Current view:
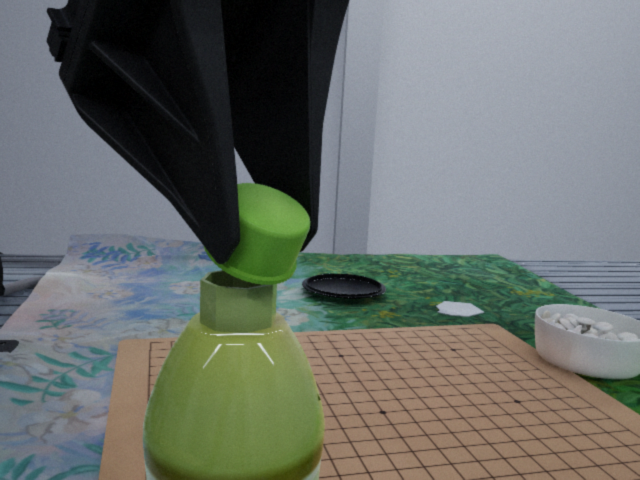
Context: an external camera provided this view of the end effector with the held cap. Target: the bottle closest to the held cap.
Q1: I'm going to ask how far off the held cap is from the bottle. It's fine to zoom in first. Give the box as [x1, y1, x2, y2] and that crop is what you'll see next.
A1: [170, 170, 370, 370]
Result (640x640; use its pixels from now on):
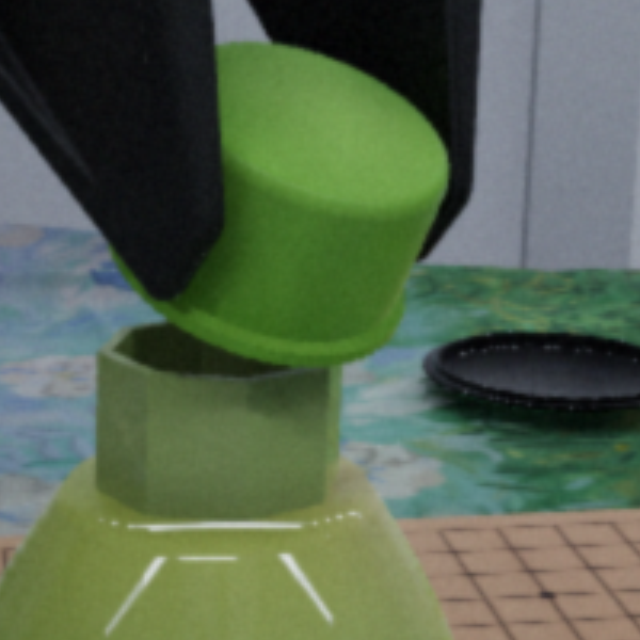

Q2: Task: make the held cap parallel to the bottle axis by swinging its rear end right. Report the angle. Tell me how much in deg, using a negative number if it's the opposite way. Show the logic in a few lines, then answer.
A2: Lower end at [256, 265]
10 mm back along its center line: [286, 189]
If it were straight, that would be at [259, 172]
The difference has a component of 27.5 px right
At about 9.62 px/mm, that's 27.5 / 9.62 = 2.9 mm
Its rear end leans asin(2.9 / 10) = 17° that way, so its lower end points left
Answer: -17

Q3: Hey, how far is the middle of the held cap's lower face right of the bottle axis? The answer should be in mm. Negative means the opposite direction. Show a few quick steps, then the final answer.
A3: Lower end at [256, 265], bottle at [222, 346]
Gap along the axis ≈ 9.9 mm
Pushed straight on, it lands at [253, 354]
Its miss has a component of 31.9 px right
Scale that way ≈ 9.33 px/mm
Offset = 31.9 / 9.33 = 3.4 mm
Answer: 3.4

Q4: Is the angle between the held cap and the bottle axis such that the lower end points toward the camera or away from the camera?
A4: Away

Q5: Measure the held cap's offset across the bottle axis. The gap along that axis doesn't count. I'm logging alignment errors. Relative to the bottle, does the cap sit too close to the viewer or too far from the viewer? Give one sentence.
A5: It sits too close to the viewer.

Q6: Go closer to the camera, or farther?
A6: Farther.
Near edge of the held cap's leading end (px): [236, 355]
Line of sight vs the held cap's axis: 57°
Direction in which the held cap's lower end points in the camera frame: [-0.37, 0.79, 0.49]
